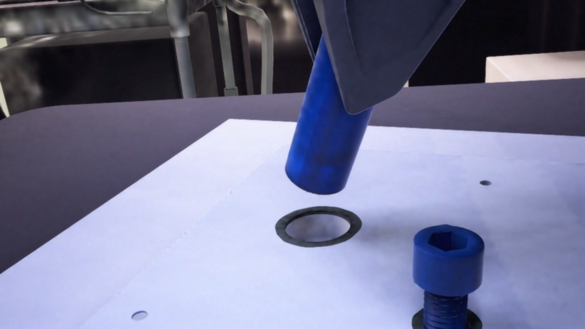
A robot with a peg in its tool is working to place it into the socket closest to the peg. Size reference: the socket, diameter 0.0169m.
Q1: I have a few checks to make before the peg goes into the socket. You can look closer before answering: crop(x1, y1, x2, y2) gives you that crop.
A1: crop(170, 20, 410, 260)
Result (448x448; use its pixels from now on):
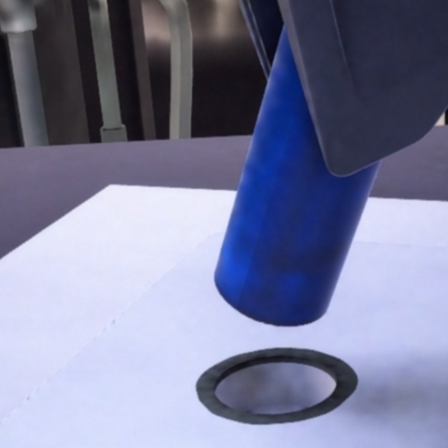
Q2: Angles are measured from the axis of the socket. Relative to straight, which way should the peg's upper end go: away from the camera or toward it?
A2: Its upper end should go away from the camera.
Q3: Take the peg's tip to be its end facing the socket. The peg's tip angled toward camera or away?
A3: away
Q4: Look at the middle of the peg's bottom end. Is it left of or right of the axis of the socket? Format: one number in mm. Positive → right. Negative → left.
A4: 0.4
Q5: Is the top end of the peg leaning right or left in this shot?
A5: Right.
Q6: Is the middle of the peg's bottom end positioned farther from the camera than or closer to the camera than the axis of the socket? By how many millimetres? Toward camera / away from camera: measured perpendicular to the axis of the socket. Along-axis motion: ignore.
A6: 0.0 mm
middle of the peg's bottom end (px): (271, 290)
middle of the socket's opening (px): (275, 383)
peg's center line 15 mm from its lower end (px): (300, 198)
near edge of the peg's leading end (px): (269, 327)
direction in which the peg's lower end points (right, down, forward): [-0.23, 0.78, 0.58]
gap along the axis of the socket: 14.1 mm
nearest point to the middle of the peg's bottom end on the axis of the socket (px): (268, 290)
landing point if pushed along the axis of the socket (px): (277, 383)
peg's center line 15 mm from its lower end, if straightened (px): (263, 183)
